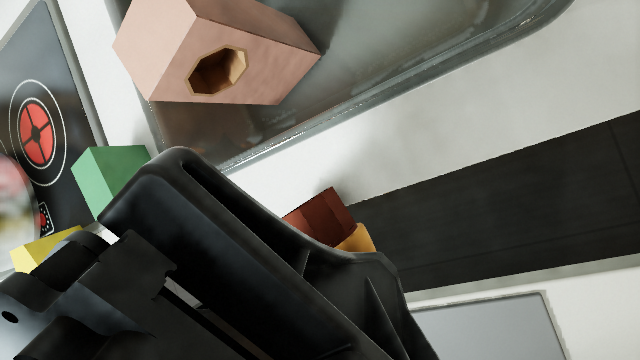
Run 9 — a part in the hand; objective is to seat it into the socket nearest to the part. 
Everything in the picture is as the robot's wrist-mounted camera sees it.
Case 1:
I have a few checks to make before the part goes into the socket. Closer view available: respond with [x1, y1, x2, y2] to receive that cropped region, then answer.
[130, 0, 450, 320]
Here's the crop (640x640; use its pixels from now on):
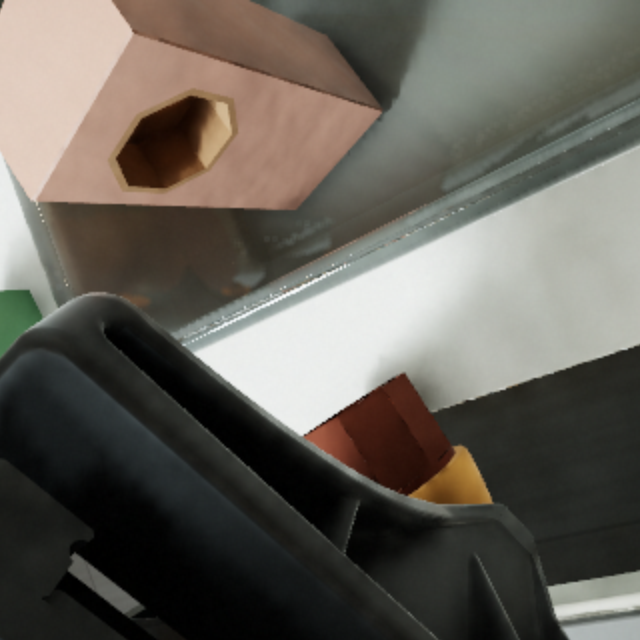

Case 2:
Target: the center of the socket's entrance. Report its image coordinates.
(177, 145)

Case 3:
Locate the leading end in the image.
(347, 405)

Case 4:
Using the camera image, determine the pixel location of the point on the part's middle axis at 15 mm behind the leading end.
(382, 457)

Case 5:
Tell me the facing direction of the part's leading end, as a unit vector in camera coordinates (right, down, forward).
[-0.56, -0.83, 0.02]

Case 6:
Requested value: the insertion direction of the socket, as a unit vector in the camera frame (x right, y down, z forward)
[-0.57, -0.81, 0.15]

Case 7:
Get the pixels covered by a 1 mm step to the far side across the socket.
2.3

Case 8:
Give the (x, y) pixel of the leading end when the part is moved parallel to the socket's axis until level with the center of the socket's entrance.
(171, 149)

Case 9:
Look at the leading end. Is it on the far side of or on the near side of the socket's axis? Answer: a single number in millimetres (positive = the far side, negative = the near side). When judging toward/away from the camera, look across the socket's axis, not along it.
0

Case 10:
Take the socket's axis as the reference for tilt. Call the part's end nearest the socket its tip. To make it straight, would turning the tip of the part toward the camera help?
No

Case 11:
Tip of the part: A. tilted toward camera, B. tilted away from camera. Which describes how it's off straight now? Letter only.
A
